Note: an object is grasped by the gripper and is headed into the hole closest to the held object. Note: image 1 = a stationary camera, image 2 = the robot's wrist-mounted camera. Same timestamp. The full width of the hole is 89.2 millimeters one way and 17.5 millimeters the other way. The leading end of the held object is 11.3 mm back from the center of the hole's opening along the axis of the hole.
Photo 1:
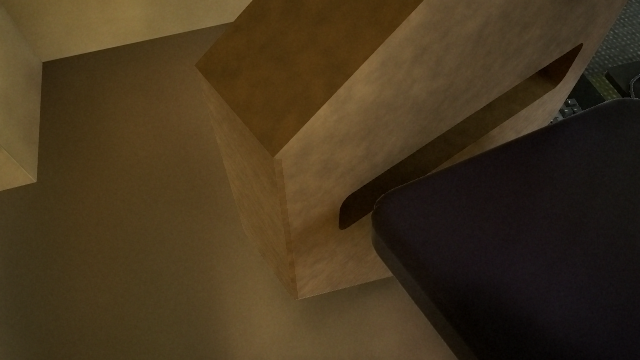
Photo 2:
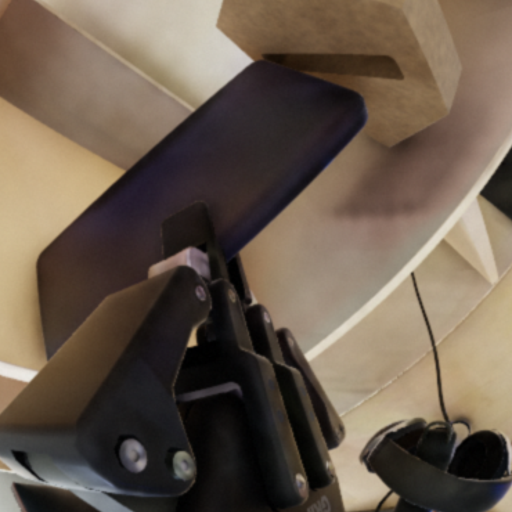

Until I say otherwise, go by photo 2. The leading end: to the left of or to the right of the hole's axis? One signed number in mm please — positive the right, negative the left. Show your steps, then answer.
Leading end at (308, 78), hole at (322, 63)
Gap along the axis ≈ 11.3 mm
Pushed straight in, it lands at (318, 60)
Its miss has a component of 5.1 px to the left
Scale that way ≈ 1.97 px/mm
Offset = 5.1 / 1.97 = 2.6 mm
So: -2.6
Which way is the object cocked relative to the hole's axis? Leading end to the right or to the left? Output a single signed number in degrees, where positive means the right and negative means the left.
18
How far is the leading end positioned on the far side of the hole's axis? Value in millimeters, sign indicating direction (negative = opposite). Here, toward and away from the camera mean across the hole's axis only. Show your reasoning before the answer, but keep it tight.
Photo 2: leading end at (308, 78), hole at (322, 63)
Photo 1: leading end at (501, 155), hole at (470, 130)
Let g be the gap along the axis, d the offset away from photo 2's camera, and s the offset to the right in photo 2
s ≈ -2.6 mm
In photo 2 it looks 10.0 mm out along the axis: 0.9 g + 0.44 d = 10.0
In photo 1 it looks -0.2 mm across the axis (down is positive): 1.0 d - 0.05 s = -0.2
Solving: g = 11.3 mm, d = -0.3 mm
So: -0.3
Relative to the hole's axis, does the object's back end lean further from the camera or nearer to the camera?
nearer
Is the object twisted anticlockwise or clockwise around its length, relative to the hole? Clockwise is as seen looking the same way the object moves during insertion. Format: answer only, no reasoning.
clockwise
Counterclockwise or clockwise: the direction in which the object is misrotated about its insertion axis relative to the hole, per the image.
clockwise
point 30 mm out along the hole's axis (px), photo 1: (563, 208)
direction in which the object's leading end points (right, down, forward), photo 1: [-0.43, -0.57, 0.70]
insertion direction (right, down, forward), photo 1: [-0.59, -0.66, 0.45]
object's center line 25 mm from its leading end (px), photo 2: (273, 111)
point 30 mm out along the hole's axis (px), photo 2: (296, 113)
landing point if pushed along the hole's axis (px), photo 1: (468, 128)
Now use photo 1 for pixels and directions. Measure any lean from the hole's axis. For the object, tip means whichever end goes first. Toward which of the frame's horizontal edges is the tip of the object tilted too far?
Toward the bottom edge
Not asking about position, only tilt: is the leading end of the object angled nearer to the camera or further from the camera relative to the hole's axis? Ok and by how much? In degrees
18 degrees further
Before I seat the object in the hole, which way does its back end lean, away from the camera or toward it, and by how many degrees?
Toward the camera, by 18 degrees.
